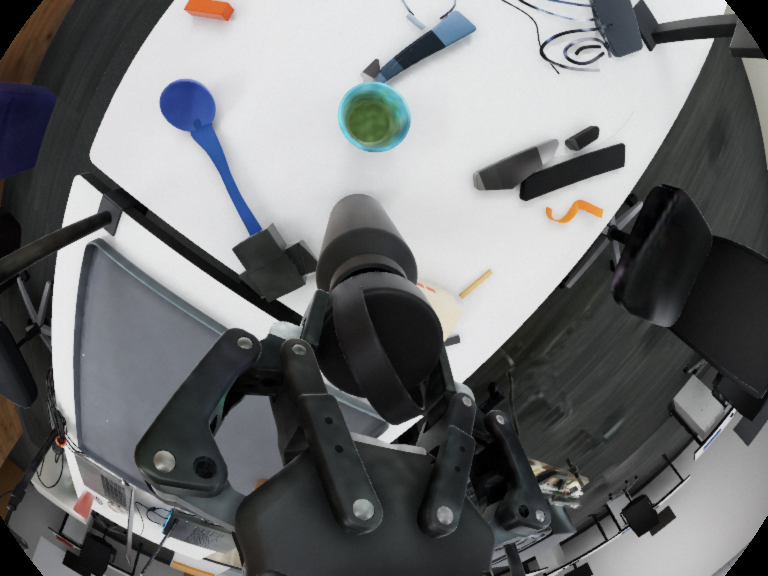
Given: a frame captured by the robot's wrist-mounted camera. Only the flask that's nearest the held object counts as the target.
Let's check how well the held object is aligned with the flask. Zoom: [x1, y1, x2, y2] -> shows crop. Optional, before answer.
[240, 180, 500, 440]
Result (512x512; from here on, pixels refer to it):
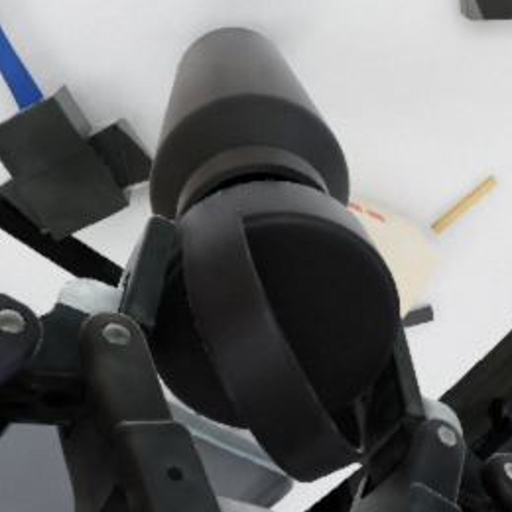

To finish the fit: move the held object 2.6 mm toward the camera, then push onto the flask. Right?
Not yet. That move goes the wrong way. Swing the held object's rear end 3 degrees away from the camera, pivoting on its leading end. Move the held object 2.6 mm away from the camera. Then push it straight on.

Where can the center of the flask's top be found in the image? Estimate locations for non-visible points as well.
(258,242)

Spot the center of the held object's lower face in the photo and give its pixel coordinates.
(266,288)

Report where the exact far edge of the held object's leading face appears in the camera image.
(282,378)

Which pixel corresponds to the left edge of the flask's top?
(175,256)

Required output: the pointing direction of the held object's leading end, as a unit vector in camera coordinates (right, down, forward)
[-0.12, -0.37, 0.92]

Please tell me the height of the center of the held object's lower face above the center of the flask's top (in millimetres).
31.0

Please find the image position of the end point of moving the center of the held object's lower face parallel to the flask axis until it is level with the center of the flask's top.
(257,234)
